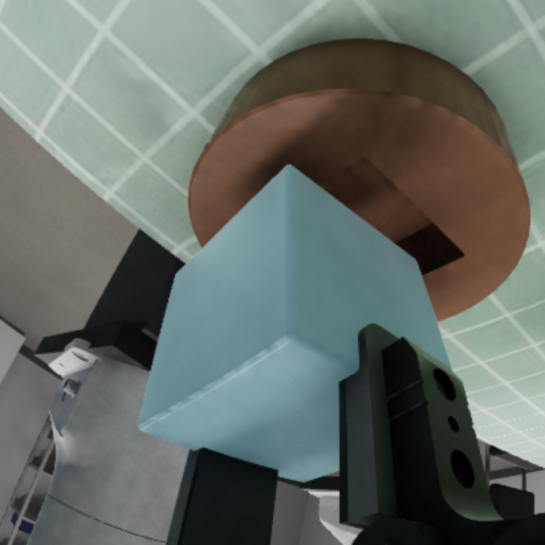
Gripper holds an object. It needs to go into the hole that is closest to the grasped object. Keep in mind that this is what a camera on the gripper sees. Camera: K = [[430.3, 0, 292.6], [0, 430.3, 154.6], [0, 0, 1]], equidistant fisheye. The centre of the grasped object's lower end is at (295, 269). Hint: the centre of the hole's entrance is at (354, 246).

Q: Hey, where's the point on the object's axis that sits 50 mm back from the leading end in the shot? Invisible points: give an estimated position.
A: (299, 428)

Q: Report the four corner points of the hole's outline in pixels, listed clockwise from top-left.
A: (244, 233), (364, 155), (466, 255), (346, 306)

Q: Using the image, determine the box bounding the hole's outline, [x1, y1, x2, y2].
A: [244, 155, 466, 306]

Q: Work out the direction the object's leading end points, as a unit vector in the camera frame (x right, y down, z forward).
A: [-0.01, -0.48, 0.88]

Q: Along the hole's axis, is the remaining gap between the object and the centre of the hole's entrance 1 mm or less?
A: no

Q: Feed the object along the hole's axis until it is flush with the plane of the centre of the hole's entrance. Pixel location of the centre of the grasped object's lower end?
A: (308, 214)

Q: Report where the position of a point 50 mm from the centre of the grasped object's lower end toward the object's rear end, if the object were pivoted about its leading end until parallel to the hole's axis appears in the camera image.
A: (252, 435)

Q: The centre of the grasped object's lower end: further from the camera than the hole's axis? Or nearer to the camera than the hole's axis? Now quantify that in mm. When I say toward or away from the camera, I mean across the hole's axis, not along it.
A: nearer, 11.4 mm

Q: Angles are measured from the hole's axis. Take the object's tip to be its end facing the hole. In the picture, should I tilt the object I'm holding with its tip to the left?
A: No

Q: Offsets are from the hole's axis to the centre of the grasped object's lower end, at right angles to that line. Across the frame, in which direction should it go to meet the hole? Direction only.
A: right

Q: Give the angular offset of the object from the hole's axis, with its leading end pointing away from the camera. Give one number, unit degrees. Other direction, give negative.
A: +10.0

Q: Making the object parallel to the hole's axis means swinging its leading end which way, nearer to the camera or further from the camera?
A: nearer

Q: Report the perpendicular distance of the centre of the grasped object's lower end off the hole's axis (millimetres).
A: 20.5 mm
